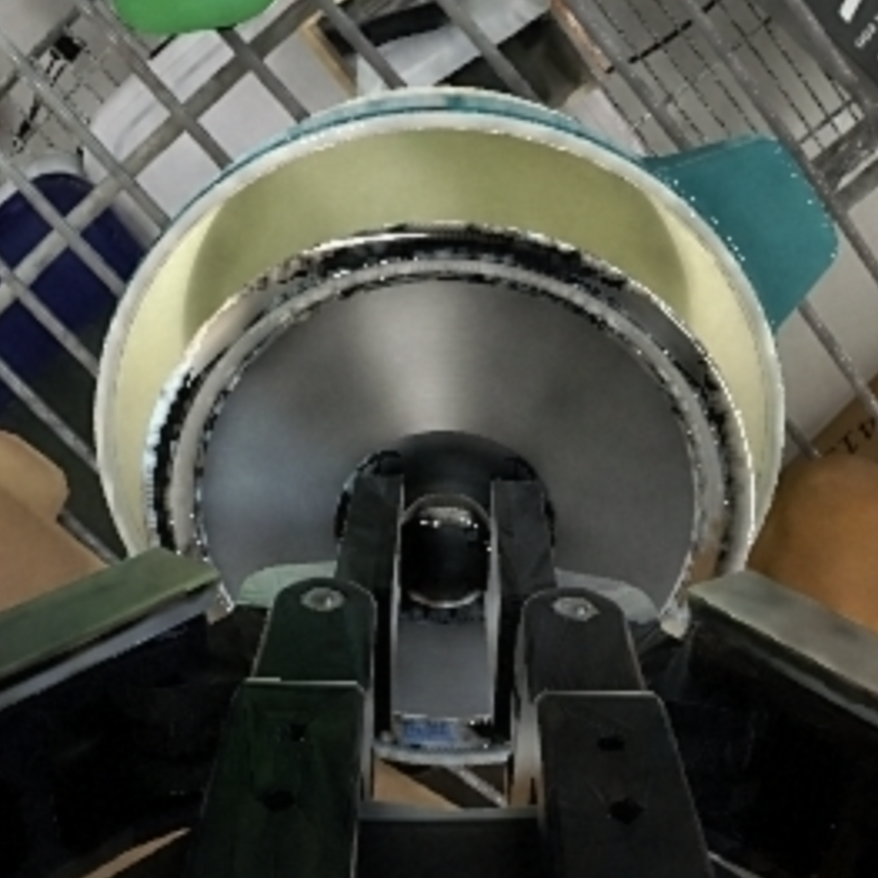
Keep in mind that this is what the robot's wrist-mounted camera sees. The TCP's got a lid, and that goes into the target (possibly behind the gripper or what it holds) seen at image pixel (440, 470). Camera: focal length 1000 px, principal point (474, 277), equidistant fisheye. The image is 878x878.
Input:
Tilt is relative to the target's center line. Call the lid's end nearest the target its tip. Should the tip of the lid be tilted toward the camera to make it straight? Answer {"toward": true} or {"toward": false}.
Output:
{"toward": true}

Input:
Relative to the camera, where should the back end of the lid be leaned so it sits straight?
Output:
Away from the camera

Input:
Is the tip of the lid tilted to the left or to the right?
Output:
The tip is tilted to the right.

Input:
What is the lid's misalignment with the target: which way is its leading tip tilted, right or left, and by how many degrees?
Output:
Right, 3 degrees
